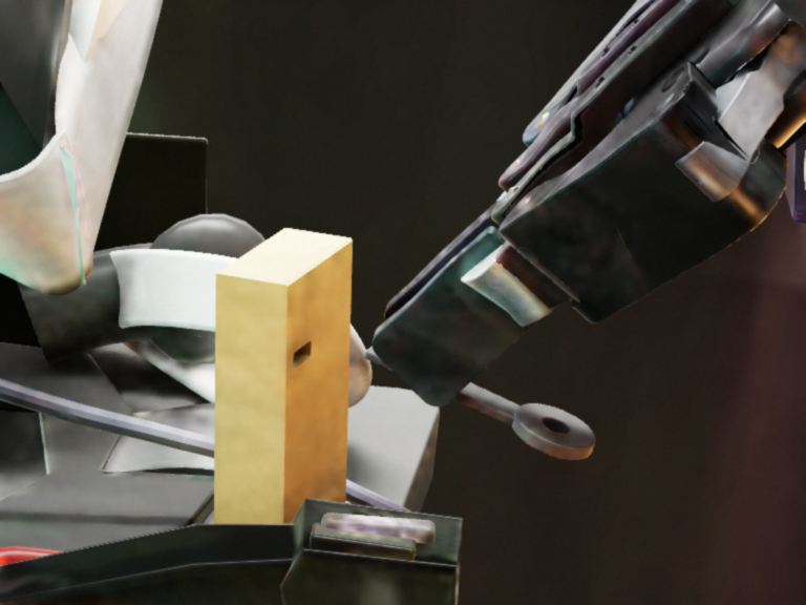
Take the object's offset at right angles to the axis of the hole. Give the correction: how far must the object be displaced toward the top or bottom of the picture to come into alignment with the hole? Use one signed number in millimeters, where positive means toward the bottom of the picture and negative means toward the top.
+3.9 mm
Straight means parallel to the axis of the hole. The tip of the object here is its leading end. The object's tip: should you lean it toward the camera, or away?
away
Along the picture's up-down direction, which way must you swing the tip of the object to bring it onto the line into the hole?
Downward
